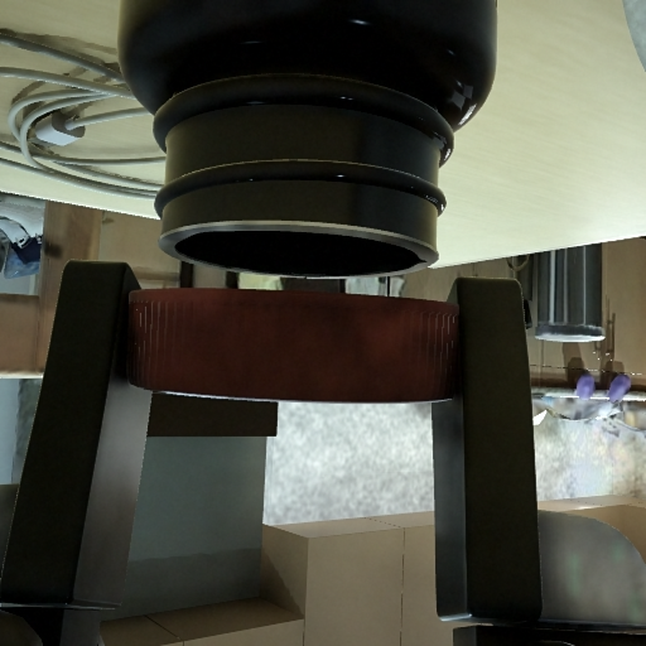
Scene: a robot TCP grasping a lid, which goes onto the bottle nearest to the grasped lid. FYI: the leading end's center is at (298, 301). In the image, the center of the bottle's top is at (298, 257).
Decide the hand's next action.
Tilt the lid's tail end 3.7° toward the camera, pivoting on its leading end. Then slide it straight on.
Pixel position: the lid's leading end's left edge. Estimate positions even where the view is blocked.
(132, 294)
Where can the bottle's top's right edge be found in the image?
(437, 264)
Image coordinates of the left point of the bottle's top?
(158, 250)
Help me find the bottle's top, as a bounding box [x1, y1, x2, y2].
[159, 226, 439, 279]
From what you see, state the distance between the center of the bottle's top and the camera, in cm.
9.3 cm
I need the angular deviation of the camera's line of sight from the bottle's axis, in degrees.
79.9°
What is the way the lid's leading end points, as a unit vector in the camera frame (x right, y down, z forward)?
[0.04, -1.00, 0.02]
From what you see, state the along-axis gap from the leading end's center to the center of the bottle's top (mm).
5.6 mm
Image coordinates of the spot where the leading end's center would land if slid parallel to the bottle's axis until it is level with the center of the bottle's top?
(300, 257)
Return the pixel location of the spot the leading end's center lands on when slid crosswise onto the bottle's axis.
(296, 301)
